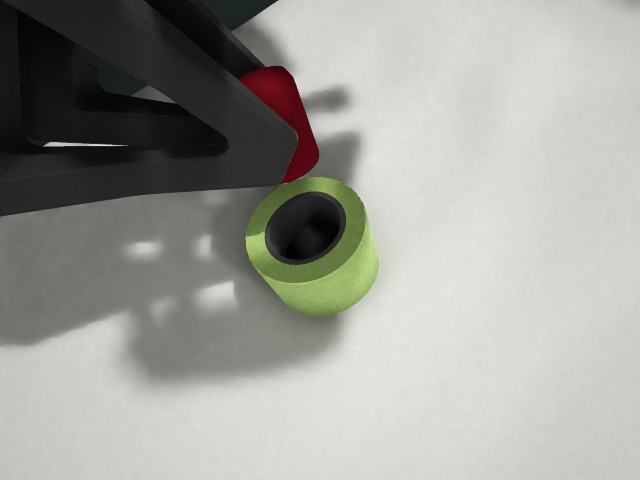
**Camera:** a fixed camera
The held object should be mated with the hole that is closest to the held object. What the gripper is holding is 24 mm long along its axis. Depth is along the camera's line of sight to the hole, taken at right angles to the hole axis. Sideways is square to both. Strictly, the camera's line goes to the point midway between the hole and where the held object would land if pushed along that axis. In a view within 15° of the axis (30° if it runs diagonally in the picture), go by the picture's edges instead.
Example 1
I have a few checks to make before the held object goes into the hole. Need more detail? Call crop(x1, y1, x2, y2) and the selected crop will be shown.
crop(170, 60, 450, 340)
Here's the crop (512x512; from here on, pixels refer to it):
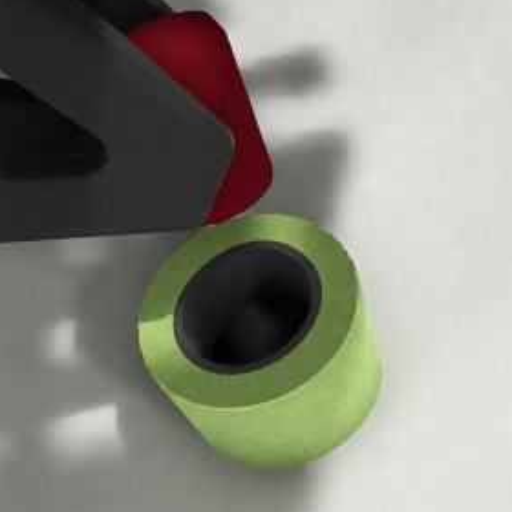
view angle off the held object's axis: 59°
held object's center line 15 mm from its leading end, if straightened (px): (180, 116)

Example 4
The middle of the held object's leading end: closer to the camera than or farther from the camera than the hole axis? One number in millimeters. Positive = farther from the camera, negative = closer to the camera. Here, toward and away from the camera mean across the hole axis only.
+10.4

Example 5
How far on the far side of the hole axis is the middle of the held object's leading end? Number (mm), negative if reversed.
+10.4
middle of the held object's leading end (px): (216, 190)
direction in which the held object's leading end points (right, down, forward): [0.26, 0.70, 0.67]
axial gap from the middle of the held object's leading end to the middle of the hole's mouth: 14.3 mm
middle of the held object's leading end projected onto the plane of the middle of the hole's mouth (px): (244, 247)
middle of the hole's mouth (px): (244, 303)

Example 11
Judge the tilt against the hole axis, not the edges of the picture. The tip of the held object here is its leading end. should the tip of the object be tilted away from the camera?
yes
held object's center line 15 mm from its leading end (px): (182, 99)
